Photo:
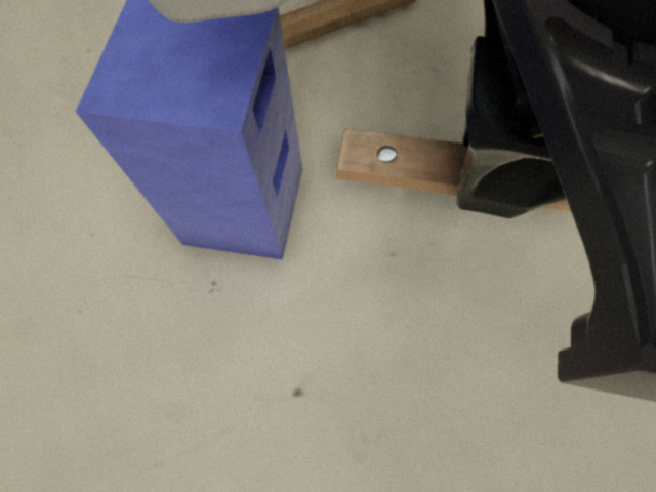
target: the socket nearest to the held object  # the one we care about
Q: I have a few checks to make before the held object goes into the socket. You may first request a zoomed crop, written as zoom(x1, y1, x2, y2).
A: zoom(200, 0, 500, 300)
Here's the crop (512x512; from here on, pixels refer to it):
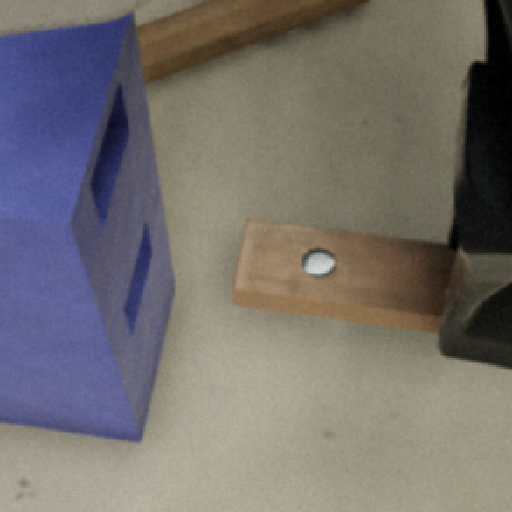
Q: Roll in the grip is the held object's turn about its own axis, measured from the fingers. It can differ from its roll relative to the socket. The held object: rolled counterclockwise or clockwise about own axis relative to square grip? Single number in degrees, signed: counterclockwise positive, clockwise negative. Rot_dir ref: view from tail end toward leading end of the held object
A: 1
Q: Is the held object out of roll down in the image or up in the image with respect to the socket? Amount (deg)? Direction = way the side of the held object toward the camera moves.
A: 1 degree down
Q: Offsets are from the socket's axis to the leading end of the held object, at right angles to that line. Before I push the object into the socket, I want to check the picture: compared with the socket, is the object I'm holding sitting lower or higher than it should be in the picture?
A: higher
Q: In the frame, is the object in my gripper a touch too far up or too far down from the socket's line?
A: up
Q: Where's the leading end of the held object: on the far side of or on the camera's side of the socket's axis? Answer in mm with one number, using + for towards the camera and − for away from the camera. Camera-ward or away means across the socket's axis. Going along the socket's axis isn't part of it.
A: 5
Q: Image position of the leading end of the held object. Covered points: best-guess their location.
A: [239, 261]
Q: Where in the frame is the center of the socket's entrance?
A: [138, 279]
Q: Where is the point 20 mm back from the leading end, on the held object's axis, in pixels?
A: [331, 273]
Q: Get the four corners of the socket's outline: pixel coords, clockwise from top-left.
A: [146, 220], [152, 252], [131, 338], [123, 309]
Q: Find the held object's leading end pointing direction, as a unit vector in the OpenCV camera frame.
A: [-0.98, -0.15, 0.10]
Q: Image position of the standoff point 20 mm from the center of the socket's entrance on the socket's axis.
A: [225, 291]
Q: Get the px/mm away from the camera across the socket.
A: 0.9
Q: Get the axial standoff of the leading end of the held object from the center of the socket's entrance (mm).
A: 23
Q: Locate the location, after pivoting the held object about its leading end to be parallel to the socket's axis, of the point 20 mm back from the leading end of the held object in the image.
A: [331, 273]
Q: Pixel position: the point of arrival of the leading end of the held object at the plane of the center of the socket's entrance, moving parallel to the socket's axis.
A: [137, 249]
